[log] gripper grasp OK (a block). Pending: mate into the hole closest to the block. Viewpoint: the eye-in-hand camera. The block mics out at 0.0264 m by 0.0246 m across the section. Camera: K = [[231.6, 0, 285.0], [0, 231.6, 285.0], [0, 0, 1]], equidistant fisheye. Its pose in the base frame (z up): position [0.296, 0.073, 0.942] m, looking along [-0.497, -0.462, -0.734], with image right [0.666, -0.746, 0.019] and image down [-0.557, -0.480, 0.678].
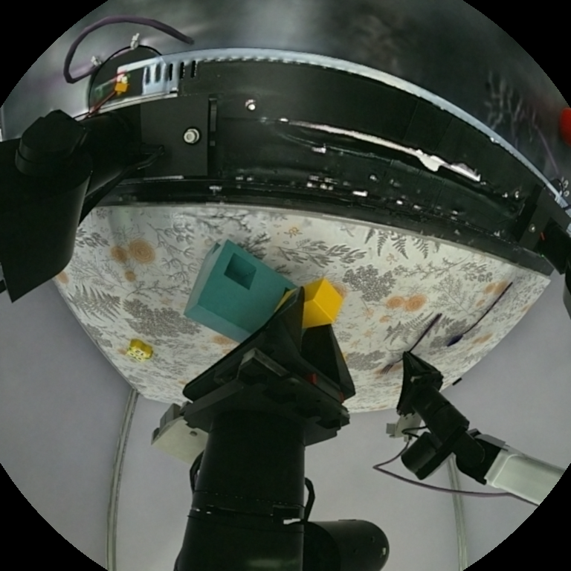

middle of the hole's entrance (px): [292, 303]
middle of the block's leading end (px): [289, 311]
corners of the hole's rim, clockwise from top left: [285, 286], [304, 299], [300, 320], [279, 308]
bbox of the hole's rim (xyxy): [279, 286, 304, 320]
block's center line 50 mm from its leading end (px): [329, 299]
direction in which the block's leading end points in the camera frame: [-0.60, 0.25, 0.76]
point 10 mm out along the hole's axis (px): [299, 301]
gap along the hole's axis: 12 mm
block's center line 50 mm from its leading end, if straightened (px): [331, 296]
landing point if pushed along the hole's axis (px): [281, 313]
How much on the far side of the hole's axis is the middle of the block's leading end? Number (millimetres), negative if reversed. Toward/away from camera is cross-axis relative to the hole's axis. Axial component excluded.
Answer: -19
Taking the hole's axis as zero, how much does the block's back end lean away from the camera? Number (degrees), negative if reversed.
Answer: -4.0
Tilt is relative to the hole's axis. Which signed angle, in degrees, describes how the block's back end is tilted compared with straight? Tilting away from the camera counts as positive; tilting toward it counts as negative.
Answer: -4.0°
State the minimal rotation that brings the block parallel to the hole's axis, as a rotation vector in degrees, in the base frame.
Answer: [1, 4, -1]
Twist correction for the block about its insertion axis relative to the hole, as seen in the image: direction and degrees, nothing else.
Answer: counterclockwise 14.9°
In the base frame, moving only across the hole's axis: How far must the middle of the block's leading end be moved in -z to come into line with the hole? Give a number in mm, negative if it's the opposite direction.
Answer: 16
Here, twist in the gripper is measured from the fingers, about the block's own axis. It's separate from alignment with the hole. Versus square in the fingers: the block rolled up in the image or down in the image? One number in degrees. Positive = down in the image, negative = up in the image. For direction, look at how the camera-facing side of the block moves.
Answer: -2.8
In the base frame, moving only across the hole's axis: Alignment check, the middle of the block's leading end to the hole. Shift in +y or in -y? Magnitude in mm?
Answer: -y, 10 mm
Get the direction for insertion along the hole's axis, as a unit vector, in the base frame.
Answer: [-0.94, 0.00, -0.33]
